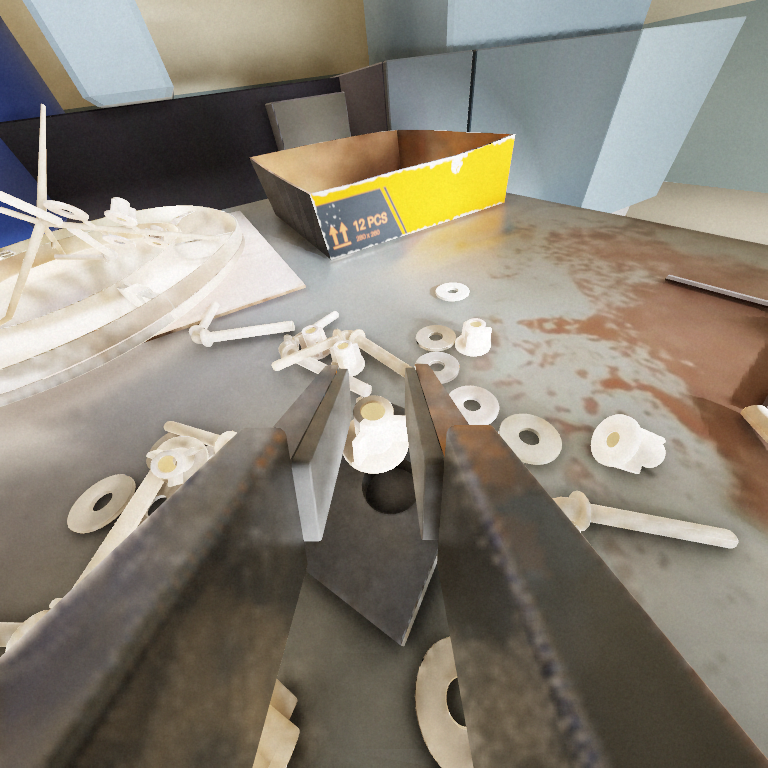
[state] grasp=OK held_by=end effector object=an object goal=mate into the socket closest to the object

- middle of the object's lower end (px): (374, 442)
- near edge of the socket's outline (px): (398, 513)
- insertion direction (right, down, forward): [0.11, 0.69, 0.72]
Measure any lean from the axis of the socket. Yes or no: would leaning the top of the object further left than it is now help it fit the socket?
yes
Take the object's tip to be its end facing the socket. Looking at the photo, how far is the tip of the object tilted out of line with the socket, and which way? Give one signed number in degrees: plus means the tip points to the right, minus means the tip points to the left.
-5.7°
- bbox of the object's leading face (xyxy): [341, 415, 408, 474]
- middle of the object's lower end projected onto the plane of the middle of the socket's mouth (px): (383, 475)
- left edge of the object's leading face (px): (341, 448)
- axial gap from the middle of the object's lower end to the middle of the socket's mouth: 26 mm
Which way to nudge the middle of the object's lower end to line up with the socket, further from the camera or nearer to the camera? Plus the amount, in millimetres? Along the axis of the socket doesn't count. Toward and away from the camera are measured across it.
nearer, 4 mm
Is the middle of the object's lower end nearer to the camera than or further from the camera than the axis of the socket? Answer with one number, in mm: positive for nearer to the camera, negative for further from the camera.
-4
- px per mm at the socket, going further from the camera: 2.3
